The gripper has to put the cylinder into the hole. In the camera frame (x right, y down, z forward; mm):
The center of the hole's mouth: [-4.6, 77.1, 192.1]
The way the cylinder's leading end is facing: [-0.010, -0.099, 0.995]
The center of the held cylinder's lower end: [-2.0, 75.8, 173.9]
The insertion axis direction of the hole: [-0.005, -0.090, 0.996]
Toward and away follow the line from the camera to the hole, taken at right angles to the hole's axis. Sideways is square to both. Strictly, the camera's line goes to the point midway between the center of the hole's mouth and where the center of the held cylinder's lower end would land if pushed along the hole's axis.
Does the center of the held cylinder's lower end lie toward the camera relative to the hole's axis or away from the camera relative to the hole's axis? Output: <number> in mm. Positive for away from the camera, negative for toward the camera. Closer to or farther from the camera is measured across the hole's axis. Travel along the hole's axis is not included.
-3.1

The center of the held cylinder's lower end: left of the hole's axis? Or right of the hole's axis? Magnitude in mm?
2.4 mm right

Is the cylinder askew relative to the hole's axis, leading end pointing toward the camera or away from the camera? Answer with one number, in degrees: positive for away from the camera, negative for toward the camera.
0
